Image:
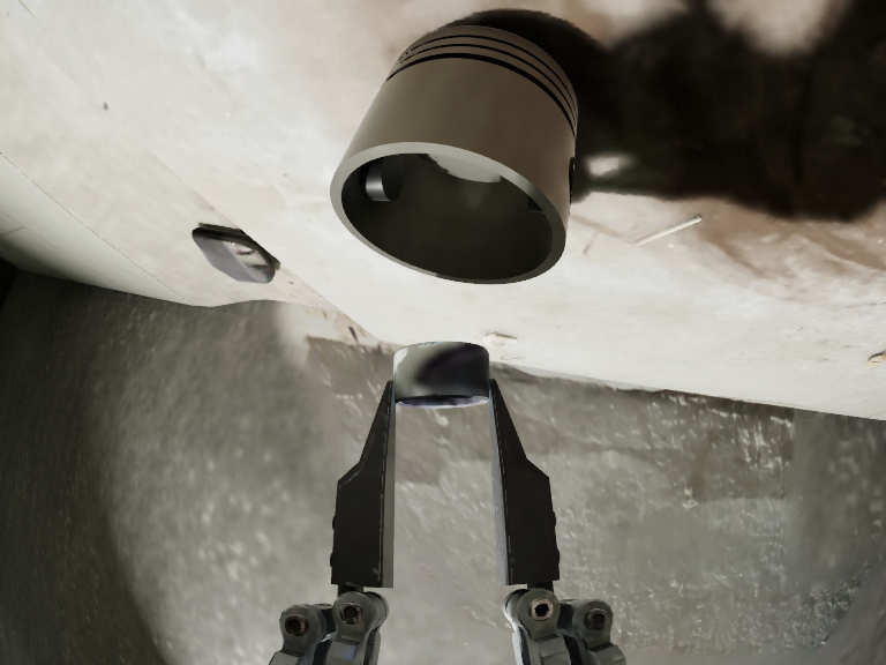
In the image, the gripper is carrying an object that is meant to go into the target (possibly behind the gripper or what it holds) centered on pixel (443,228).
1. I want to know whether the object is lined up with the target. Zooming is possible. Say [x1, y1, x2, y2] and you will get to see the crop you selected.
[270, 10, 740, 480]
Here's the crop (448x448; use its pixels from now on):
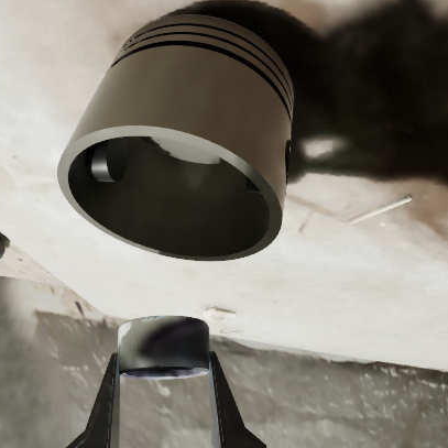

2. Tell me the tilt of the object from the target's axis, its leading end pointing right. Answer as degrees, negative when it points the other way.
-15

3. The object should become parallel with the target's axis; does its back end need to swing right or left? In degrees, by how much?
left, 15 degrees

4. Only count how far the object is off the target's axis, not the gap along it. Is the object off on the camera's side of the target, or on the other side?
the other side

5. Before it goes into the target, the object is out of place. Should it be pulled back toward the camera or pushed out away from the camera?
Pulled back

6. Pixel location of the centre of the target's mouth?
(165, 208)

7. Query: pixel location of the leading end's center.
(163, 326)

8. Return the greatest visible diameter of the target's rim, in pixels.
208 px

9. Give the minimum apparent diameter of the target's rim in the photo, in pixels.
110 px

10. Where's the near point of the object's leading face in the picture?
(168, 314)

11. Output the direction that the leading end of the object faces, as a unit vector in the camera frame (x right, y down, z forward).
[-0.02, -0.96, 0.29]

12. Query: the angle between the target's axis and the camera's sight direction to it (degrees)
59 degrees

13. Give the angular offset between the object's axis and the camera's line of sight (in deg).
76 degrees

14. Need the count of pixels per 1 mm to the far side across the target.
1.9

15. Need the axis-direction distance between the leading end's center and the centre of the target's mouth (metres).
0.0231 m

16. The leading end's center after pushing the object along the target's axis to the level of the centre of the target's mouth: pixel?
(180, 263)
